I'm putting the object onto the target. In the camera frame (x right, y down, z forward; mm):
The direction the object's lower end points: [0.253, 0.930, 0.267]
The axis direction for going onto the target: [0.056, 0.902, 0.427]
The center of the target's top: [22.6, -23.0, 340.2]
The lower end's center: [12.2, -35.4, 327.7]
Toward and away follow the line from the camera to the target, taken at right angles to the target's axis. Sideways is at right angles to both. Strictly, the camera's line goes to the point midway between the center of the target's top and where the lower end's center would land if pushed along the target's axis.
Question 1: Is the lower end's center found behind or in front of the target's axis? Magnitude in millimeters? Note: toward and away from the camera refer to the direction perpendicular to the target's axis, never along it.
6.2 mm in front
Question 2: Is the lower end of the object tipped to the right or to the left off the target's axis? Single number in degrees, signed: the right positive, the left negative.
12
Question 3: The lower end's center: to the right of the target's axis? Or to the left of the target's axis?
Left
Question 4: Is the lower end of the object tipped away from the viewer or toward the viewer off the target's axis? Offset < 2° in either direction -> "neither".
Toward
